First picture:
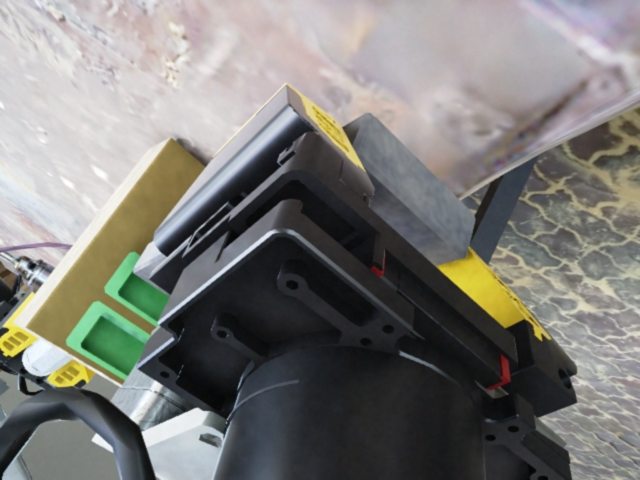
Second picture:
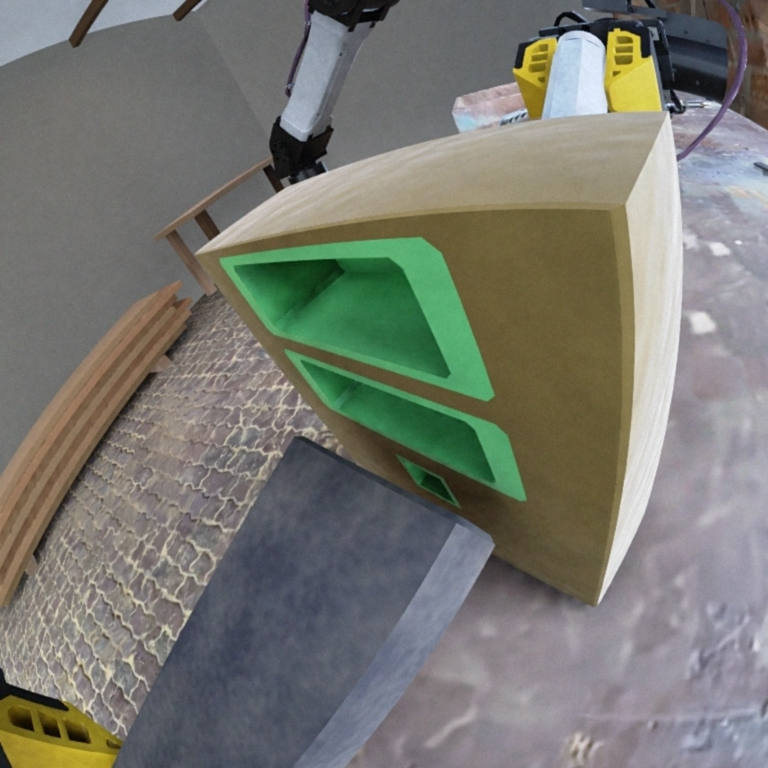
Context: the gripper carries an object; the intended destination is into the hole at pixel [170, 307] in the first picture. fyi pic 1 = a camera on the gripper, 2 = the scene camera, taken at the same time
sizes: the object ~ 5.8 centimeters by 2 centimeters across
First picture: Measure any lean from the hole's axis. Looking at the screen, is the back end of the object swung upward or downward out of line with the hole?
upward

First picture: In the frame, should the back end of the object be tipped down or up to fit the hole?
down

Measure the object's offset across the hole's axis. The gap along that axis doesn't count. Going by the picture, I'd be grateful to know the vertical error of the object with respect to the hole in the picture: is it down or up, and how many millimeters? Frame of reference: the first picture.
Up, 11.7 mm

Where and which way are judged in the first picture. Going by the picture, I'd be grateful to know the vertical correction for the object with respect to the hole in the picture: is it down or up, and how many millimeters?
Down, 11.7 mm

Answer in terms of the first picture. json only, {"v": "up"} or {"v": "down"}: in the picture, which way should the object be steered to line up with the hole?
{"v": "down"}

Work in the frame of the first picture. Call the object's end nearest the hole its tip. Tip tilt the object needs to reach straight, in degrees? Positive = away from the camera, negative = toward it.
+3°

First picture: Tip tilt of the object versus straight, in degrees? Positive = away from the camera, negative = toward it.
-3°

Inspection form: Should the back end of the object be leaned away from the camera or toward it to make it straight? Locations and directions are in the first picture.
The back end should be leaned 3° toward the camera.

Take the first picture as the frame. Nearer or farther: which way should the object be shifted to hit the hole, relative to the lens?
Nearer

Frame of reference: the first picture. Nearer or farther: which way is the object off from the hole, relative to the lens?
Farther

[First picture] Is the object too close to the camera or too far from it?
Too far
